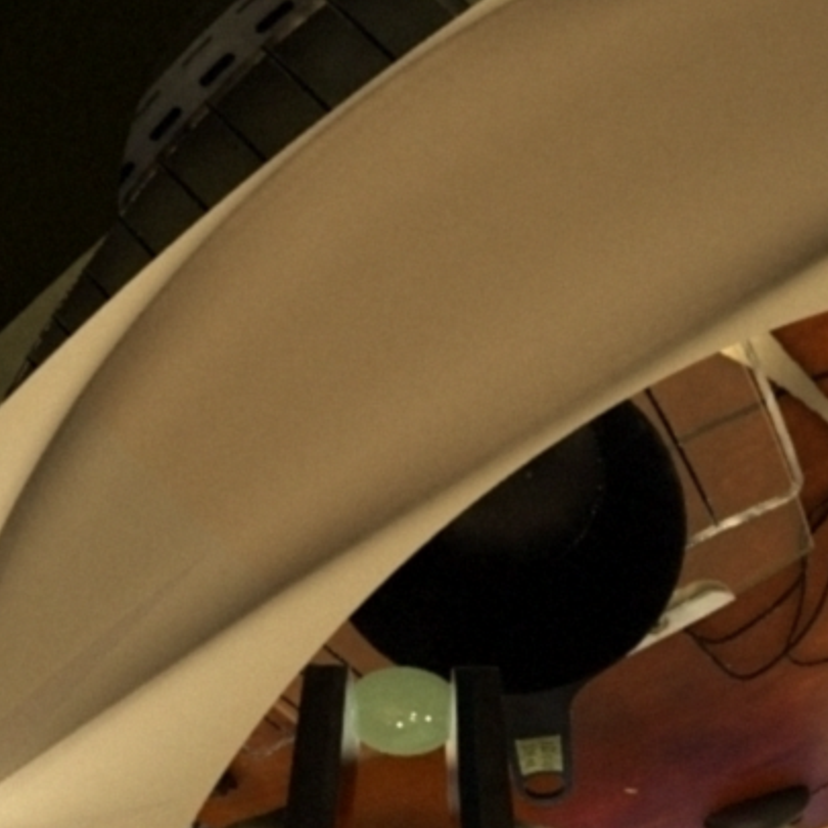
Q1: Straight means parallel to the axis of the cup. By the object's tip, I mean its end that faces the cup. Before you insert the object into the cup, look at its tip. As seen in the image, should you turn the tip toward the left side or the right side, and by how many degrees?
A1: The right side, 5.0 degrees
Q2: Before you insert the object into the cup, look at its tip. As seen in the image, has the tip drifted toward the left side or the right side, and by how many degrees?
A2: The left side, 5.0 degrees
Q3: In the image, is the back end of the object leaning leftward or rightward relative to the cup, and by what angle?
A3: Rightward, 5.0°
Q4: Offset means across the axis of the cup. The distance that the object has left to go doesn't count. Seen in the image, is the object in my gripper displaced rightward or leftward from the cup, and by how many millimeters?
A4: Leftward, 18.5 mm
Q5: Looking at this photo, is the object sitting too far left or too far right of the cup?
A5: It's sitting too far left.
